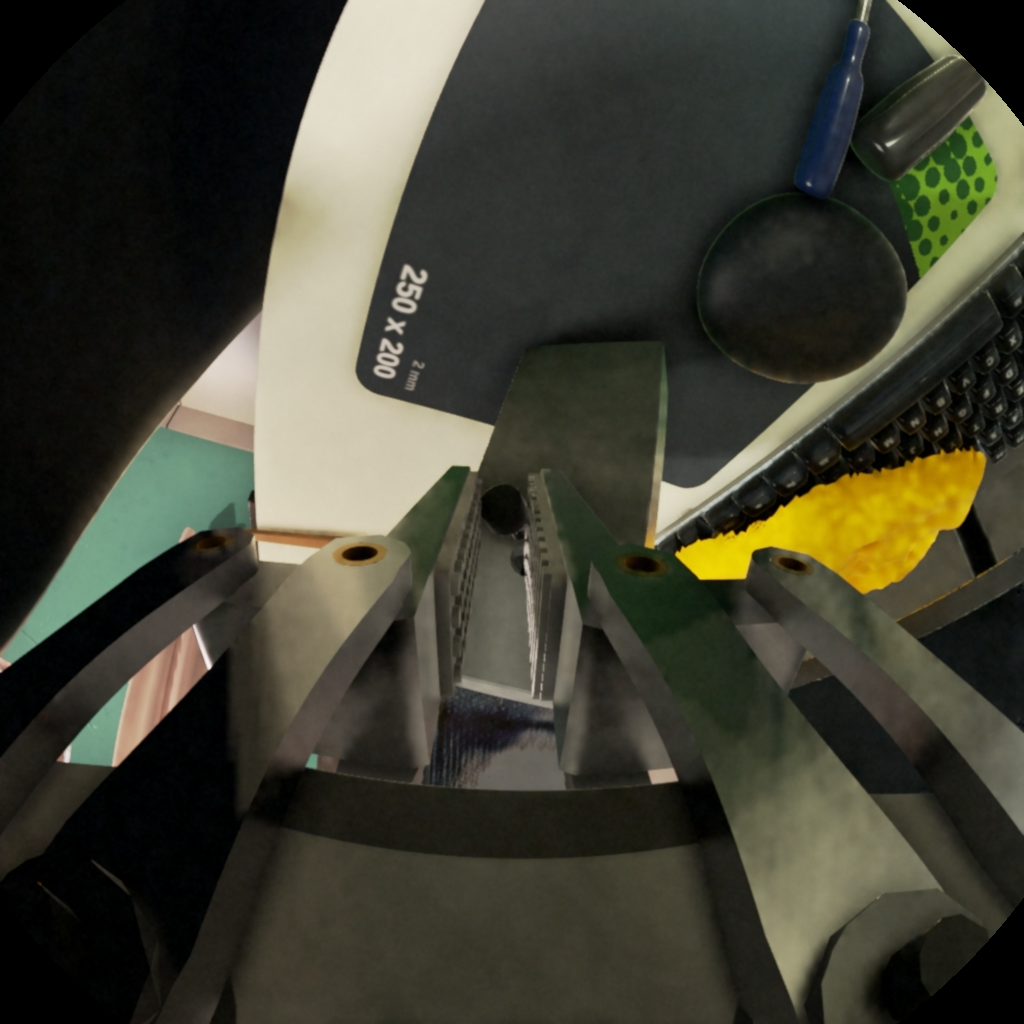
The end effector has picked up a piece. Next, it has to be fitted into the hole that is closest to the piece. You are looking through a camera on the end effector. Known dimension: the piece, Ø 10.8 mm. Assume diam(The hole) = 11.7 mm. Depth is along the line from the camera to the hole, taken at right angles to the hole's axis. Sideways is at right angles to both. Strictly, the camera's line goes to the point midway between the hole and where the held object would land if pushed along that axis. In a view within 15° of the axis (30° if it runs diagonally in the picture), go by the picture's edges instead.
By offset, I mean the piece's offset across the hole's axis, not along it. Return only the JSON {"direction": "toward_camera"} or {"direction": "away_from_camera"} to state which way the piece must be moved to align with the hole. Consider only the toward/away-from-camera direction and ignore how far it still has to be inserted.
{"direction": "toward_camera"}

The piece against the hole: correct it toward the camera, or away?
toward the camera
